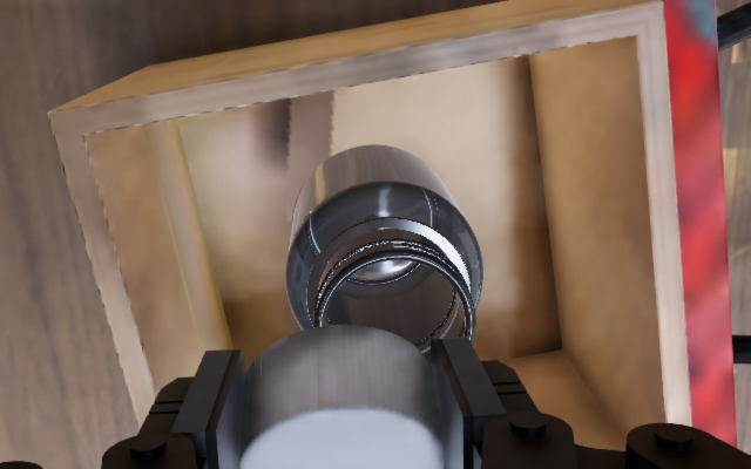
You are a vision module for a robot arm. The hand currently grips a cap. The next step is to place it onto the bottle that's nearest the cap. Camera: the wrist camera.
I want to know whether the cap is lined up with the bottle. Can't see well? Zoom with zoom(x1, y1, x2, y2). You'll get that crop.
zoom(160, 59, 570, 469)
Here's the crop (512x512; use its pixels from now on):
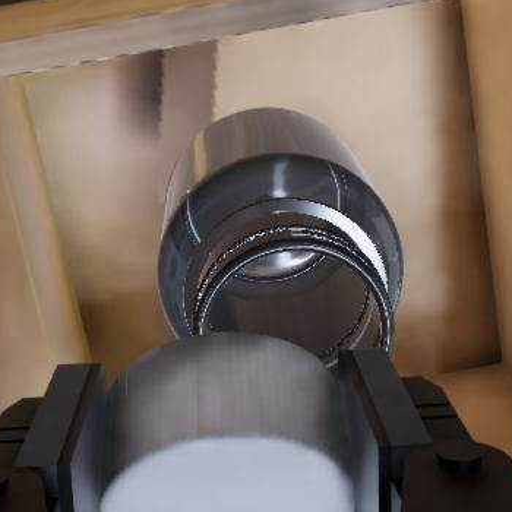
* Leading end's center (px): x=224, y=412
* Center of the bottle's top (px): x=294, y=336
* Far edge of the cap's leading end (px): x=238, y=481
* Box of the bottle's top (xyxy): [192, 239, 395, 429]
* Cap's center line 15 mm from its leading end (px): x=228, y=495
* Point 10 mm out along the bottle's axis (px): x=300, y=362
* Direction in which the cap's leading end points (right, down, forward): [-0.07, -0.66, 0.75]
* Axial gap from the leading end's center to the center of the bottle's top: 8.8 mm
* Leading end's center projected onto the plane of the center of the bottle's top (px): x=223, y=387
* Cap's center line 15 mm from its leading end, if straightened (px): x=226, y=461

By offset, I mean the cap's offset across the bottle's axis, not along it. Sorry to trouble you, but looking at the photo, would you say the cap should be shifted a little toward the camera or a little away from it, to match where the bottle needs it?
toward

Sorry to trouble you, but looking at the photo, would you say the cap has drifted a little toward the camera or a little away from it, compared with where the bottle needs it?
away

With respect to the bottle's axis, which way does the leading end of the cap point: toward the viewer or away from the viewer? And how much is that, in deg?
Toward, 24 degrees
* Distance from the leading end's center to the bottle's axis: 14.4 mm
